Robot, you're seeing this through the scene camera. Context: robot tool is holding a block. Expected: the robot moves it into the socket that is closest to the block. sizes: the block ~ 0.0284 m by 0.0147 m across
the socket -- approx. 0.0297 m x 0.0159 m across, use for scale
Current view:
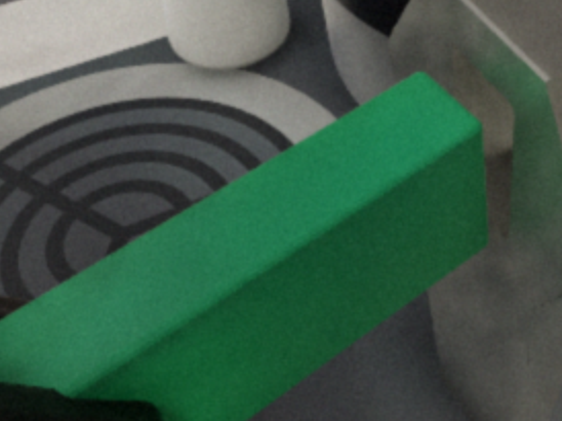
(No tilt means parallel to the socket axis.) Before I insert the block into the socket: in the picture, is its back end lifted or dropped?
Dropped
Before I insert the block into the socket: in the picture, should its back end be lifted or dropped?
Lifted
